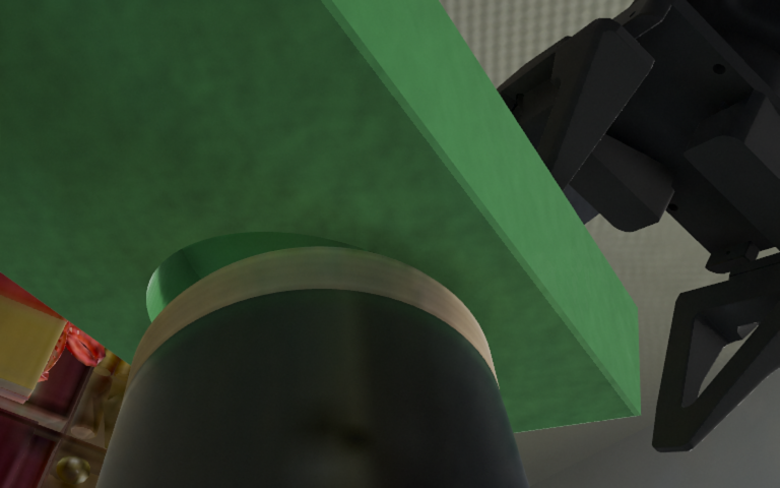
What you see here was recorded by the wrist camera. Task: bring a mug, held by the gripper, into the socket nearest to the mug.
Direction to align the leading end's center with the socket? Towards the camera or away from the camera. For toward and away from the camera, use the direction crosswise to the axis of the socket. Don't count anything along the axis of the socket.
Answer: away
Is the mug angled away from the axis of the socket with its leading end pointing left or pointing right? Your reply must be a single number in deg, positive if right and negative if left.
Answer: -9
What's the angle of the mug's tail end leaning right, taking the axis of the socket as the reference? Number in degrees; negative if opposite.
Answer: 9
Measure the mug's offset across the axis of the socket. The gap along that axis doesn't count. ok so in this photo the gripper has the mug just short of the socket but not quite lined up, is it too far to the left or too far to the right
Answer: too far to the right
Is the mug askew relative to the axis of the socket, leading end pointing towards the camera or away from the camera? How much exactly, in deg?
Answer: away, 20°
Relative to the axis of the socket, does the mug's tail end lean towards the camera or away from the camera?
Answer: towards
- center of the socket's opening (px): (309, 338)
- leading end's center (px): (314, 386)
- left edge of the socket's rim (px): (144, 298)
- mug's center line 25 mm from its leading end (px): (314, 474)
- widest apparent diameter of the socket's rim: 334 px
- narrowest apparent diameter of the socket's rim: 177 px
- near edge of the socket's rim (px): (332, 238)
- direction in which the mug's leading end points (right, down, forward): [-0.08, -0.55, 0.83]
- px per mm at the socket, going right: 4.1
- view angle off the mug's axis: 43°
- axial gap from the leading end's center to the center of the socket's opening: 19.4 mm
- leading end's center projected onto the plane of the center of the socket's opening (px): (331, 313)
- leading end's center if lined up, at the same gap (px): (290, 409)
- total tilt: 22°
